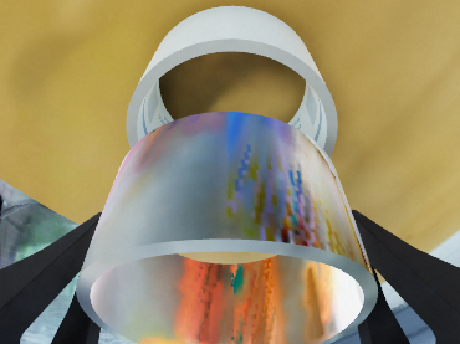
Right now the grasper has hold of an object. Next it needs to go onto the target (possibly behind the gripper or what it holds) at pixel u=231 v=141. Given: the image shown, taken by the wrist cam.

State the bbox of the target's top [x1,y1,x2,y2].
[126, 40, 338, 211]

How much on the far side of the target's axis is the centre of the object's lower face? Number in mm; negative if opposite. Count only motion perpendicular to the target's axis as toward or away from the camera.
+15.1

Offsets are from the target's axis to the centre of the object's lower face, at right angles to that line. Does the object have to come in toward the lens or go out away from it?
in

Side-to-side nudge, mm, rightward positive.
1.3 mm

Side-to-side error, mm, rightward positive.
-1.3 mm

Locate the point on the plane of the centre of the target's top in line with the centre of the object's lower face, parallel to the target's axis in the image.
(228, 169)

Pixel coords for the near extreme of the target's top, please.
(233, 37)

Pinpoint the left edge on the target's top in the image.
(126, 138)

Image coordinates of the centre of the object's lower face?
(227, 208)

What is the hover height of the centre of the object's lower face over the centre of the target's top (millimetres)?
21.9 mm

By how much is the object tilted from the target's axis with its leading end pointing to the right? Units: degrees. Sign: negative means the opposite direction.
0

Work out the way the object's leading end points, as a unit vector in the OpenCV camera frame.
[-0.02, -0.46, 0.89]

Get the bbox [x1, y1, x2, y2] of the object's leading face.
[116, 111, 338, 268]

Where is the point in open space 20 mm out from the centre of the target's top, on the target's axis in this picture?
(231, 176)

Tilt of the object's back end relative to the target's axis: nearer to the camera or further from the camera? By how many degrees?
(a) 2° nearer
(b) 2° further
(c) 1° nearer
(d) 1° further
a
